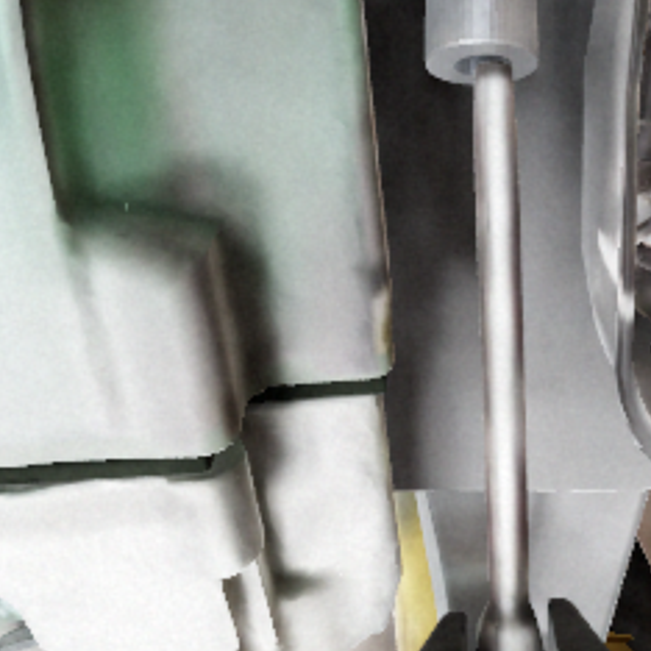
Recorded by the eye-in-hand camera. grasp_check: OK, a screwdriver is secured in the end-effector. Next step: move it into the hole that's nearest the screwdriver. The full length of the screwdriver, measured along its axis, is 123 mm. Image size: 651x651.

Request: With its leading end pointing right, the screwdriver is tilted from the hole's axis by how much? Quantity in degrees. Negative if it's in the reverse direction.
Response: 0
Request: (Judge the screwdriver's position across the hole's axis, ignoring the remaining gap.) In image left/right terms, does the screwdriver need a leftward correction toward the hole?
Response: Yes
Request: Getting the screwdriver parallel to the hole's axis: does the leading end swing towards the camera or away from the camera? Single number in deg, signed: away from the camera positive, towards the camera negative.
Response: 8
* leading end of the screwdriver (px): (493, 63)
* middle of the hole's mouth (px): (482, 65)
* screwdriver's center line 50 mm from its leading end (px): (503, 437)
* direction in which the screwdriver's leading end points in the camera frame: [-0.03, -0.99, -0.15]
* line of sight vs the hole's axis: 67°
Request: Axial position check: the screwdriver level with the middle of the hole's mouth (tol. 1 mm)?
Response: yes
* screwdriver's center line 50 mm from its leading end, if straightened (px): (502, 445)
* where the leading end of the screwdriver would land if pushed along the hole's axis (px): (493, 59)
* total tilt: 8°
